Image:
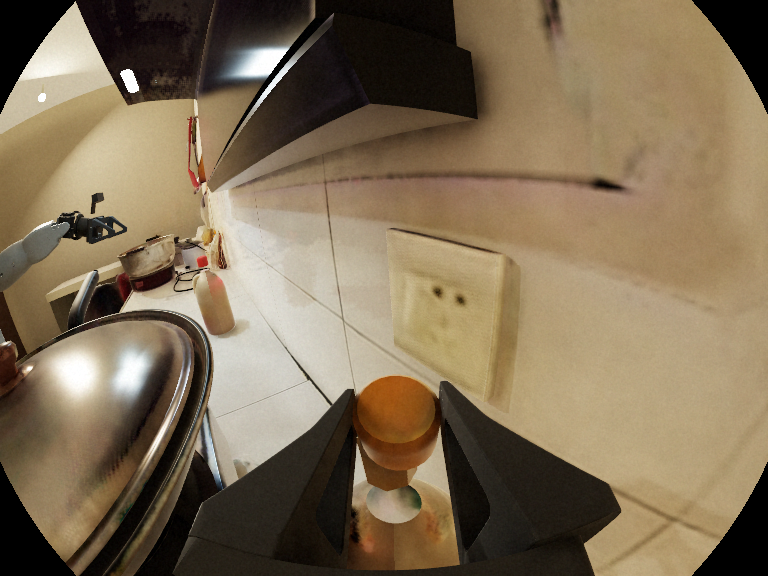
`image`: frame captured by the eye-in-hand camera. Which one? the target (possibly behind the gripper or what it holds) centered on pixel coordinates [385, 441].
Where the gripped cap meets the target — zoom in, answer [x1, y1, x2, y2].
[320, 370, 460, 510]
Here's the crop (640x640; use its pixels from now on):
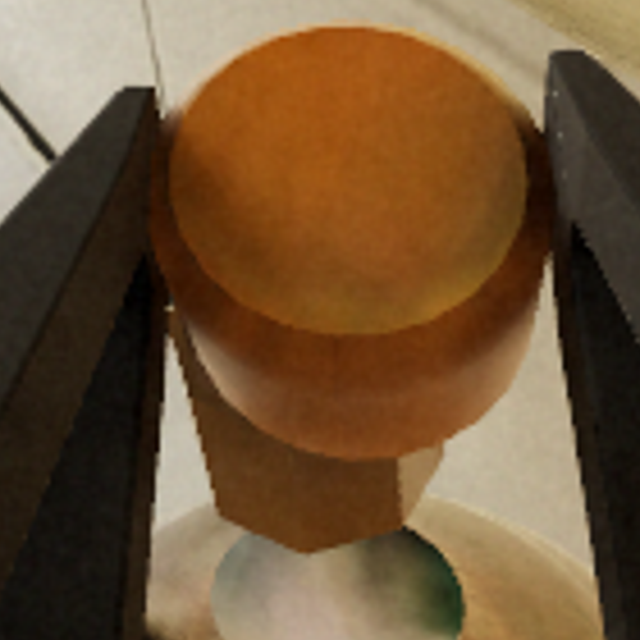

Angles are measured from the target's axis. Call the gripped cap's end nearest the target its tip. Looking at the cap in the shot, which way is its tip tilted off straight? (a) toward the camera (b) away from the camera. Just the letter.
b

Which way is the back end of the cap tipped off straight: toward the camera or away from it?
The back end is tipped toward the camera.

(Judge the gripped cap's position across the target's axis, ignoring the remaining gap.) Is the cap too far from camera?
No

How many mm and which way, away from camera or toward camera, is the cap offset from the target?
3.1 mm toward the camera.
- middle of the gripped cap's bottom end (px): (361, 299)
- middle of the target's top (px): (301, 324)
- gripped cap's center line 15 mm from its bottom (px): (364, 239)
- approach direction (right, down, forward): [0.08, 0.92, 0.37]
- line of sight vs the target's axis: 38°
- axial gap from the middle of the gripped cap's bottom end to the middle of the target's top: 7.0 mm
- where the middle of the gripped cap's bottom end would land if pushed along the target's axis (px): (364, 341)
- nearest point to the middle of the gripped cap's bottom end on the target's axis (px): (296, 282)
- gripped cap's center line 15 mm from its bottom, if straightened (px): (353, 198)
